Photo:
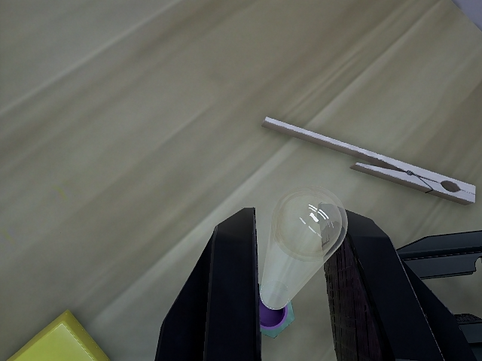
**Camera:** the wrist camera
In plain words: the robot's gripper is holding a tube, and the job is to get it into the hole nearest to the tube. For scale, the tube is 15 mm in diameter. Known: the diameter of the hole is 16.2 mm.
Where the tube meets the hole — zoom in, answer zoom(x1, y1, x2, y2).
zoom(210, 240, 320, 350)
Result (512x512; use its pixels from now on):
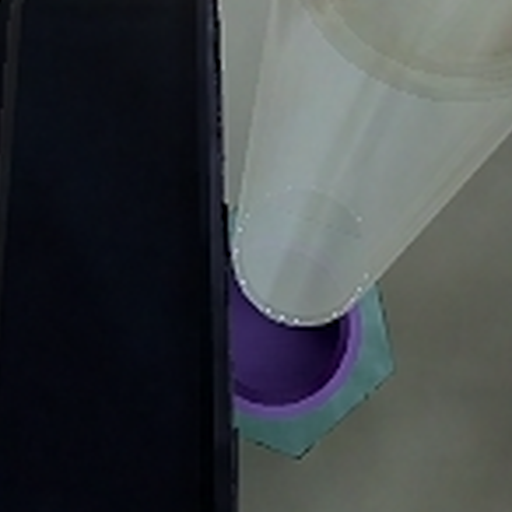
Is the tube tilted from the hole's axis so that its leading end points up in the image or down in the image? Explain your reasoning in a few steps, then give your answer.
Leading end at (302, 252)
50 mm back along its center line: (329, 197)
If it were straight, that would be at (309, 234)
The difference has a component of 36.7 px up in the image
At about 12.51 px/mm, that's 36.7 / 12.51 = 2.9 mm
Its back end leans asin(2.9 / 50) = 3° that way, so its leading end points down in the image
=> down
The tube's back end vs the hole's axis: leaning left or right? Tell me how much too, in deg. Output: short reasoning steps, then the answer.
Leading end at (302, 252)
50 mm back along its center line: (329, 197)
If it were straight, that would be at (309, 234)
The difference has a component of 20.8 px right
At about 12.21 px/mm, that's 20.8 / 12.21 = 1.7 mm
Its back end leans asin(1.7 / 50) = 2° that way, so its leading end points left
=> 2 deg right
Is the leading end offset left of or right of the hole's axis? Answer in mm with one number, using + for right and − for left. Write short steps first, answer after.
Leading end at (302, 252), hole at (273, 325)
Gap along the axis ≈ 3.2 mm
Pushed straight in, it lands at (302, 253)
Its miss has a component of 31.0 px right
Scale that way ≈ 9.39 px/mm
Offset = 31.0 / 9.39 = 3.3 mm
=> +3.3
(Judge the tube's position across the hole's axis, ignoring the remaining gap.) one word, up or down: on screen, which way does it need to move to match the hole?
down
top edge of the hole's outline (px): (271, 246)
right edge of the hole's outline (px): (349, 325)
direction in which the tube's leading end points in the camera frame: [0.03, 0.34, 0.94]
